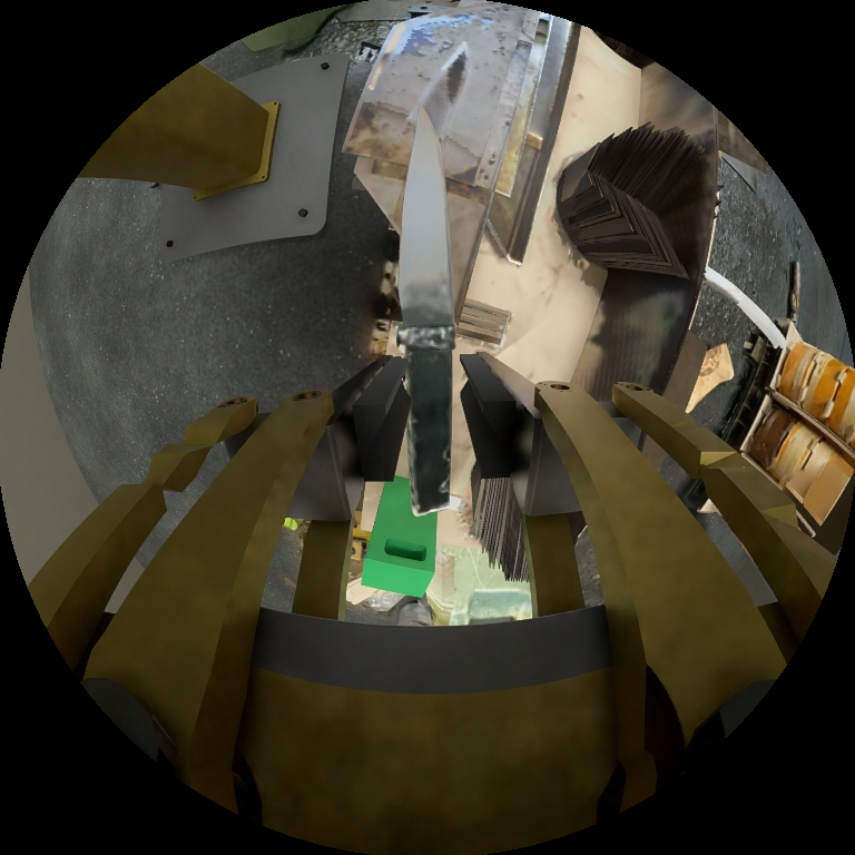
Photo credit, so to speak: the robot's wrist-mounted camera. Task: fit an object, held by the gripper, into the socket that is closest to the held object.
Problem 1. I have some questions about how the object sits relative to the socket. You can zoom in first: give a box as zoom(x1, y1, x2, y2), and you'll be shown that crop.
zoom(360, 370, 570, 580)
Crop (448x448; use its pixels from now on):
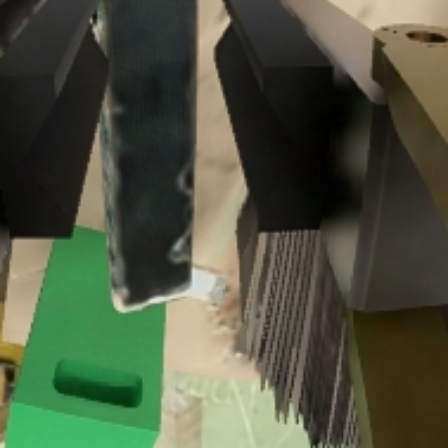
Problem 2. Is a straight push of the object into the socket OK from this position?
No. Swing the object's rear end 15° right, pivoting on its leading end. Twist it 21° clockwise, as seen from its rear end. Move the object 6.3 mm left and 4.9 mm toward the camera. Then slide it straight in.
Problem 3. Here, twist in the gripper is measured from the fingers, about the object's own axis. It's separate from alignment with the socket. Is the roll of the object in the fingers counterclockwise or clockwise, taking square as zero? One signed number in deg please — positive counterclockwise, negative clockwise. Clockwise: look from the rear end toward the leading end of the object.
19
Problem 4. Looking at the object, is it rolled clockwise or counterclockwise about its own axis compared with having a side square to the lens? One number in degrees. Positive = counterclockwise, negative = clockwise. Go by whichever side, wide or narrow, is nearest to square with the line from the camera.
18
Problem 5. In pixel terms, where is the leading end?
(151, 299)
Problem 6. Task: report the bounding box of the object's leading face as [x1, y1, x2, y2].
[113, 284, 190, 315]
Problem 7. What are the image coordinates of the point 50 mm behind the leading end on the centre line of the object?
(147, 137)
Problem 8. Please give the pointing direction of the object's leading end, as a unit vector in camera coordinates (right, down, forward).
[0.02, 0.88, 0.47]
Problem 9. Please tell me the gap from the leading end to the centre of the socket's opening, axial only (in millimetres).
36.4 mm
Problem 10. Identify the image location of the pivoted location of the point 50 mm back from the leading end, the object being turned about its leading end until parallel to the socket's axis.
(206, 146)
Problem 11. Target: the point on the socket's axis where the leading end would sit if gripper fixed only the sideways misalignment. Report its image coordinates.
(125, 304)
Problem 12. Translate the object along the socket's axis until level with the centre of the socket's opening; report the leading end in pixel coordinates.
(122, 378)
